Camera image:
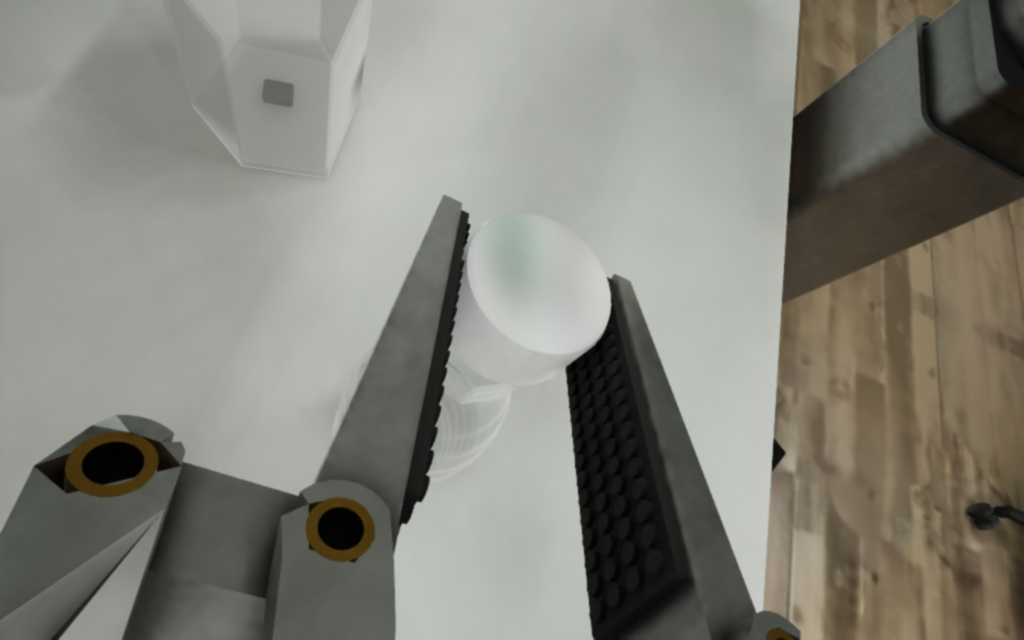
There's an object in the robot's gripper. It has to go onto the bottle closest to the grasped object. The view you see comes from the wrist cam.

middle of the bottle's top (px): x=487, y=337
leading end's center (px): x=506, y=319
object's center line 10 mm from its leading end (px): x=524, y=299
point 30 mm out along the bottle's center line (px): x=531, y=294
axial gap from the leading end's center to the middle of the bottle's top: 11.0 mm
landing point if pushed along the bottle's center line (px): x=491, y=333
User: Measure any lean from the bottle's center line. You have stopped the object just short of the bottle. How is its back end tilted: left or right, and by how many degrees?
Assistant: Right, 5°
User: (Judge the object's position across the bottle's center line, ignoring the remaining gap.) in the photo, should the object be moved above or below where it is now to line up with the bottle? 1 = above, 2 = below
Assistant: 2
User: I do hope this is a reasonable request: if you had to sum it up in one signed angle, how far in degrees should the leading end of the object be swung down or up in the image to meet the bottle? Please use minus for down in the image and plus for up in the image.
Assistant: +8°
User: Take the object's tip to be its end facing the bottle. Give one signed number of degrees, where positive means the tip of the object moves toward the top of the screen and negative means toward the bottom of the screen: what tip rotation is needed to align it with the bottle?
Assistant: 8
